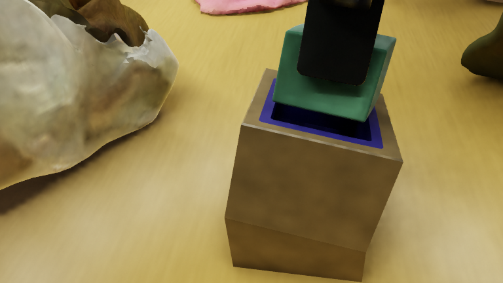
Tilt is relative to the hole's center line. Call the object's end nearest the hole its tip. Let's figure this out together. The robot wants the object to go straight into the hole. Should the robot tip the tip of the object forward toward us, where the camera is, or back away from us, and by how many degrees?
Back away from us, 4 degrees.
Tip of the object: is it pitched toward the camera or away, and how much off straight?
Toward, 4°
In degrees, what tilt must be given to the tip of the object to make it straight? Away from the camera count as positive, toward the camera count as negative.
+4°
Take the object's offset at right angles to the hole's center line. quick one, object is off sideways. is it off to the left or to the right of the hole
to the right
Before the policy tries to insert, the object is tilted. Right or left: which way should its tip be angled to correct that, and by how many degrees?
Left, 3 degrees
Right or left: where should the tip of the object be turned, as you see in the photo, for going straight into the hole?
left
